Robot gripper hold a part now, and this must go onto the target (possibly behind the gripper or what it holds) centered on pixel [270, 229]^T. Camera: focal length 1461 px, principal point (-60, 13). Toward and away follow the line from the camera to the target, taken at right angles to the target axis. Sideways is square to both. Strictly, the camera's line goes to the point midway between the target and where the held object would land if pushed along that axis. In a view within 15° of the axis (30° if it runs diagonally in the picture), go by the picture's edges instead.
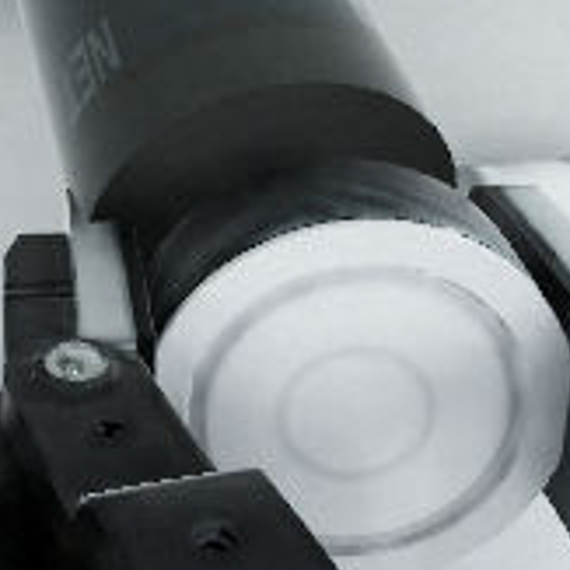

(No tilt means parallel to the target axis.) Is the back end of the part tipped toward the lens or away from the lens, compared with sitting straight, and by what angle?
Toward the lens, 18°

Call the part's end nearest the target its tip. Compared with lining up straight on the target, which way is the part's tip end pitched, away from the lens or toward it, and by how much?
Away from the lens, 18°

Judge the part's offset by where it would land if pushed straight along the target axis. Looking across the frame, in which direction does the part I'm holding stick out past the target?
To the right.

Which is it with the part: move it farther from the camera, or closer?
Move it closer to the camera, 4 mm.

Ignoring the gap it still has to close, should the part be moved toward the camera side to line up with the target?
Yes

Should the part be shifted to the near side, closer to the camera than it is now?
Yes
